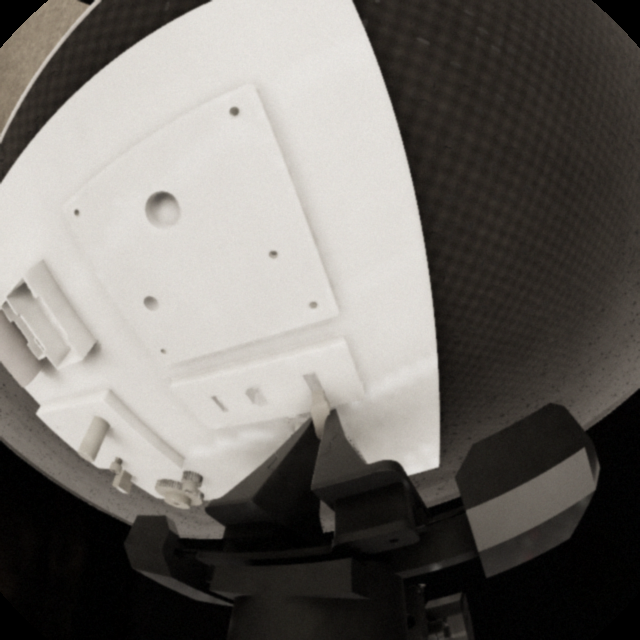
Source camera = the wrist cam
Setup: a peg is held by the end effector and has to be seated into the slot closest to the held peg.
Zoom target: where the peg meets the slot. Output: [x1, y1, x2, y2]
[280, 340, 380, 440]
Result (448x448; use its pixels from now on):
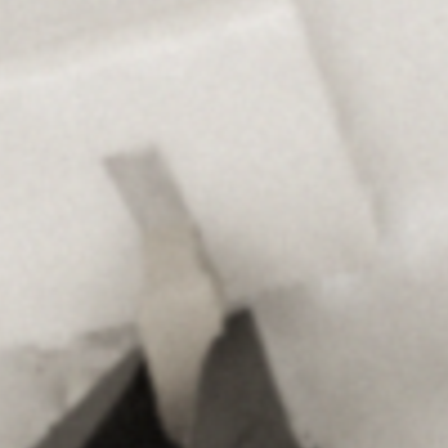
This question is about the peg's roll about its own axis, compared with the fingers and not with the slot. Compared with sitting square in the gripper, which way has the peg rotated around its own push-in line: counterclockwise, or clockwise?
It has rotated clockwise, by 12 degrees.
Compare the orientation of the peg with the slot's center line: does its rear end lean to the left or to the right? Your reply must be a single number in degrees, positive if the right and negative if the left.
+5
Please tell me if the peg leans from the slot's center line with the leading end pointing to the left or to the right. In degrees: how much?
left, 5 deg
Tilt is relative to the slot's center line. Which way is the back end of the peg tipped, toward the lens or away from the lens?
Away from the lens
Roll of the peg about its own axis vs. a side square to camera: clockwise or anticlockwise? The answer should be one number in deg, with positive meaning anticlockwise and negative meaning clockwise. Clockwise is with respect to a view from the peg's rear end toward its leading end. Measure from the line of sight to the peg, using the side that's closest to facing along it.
+11
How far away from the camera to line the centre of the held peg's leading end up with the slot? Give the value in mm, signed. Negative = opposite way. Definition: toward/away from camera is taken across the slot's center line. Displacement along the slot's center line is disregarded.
-7.5
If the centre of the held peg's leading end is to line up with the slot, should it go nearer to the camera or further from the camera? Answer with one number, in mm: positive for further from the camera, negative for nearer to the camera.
-7.5
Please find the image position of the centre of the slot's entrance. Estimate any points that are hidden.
(153, 201)
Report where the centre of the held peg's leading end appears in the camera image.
(184, 261)
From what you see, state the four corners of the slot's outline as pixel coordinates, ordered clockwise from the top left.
(99, 158), (156, 144), (204, 240), (150, 252)
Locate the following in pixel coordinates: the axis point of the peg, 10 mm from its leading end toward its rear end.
(194, 326)
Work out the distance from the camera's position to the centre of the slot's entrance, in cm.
16.9 cm
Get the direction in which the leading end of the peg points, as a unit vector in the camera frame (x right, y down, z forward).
[-0.13, -0.66, 0.74]
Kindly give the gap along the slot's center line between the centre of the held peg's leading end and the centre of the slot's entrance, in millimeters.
4.1 mm
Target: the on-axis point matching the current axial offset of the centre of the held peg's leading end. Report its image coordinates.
(154, 224)
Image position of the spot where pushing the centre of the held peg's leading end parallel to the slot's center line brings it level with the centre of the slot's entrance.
(183, 237)
